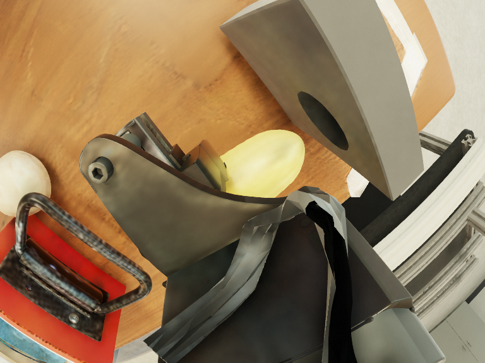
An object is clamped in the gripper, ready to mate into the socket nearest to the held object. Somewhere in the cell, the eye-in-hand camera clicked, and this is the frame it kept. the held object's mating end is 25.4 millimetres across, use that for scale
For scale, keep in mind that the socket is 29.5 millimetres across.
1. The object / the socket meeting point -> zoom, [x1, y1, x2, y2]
[220, 60, 390, 230]
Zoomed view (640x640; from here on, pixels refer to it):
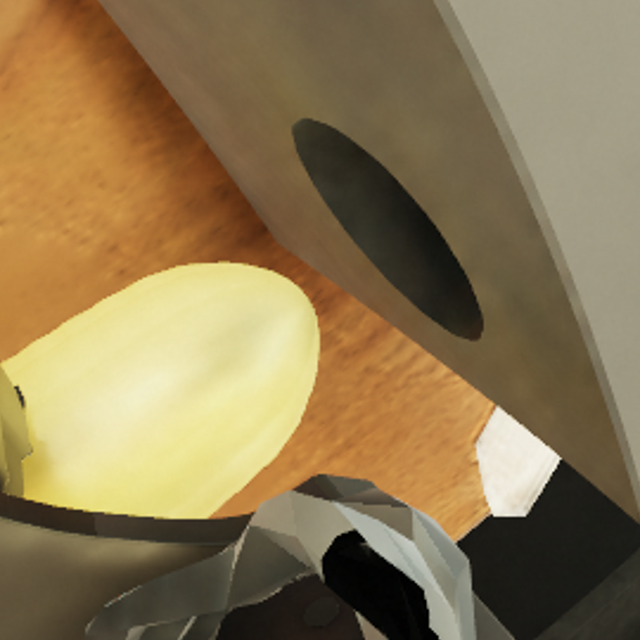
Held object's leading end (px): (304, 296)
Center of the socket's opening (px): (386, 231)
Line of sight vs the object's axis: 79°
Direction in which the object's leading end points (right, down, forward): [0.80, -0.59, -0.11]
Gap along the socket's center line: 9.1 mm
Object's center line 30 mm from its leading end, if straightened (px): (115, 455)
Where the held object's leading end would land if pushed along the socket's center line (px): (360, 249)
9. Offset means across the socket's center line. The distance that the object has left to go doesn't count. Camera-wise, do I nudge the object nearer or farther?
nearer
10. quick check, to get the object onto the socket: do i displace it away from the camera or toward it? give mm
toward the camera, 14.9 mm
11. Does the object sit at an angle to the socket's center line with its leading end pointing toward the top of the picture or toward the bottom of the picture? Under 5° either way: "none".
none
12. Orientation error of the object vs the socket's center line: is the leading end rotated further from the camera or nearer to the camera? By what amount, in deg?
Further, 2°
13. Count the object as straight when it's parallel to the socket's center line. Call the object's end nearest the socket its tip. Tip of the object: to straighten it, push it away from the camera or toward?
Toward
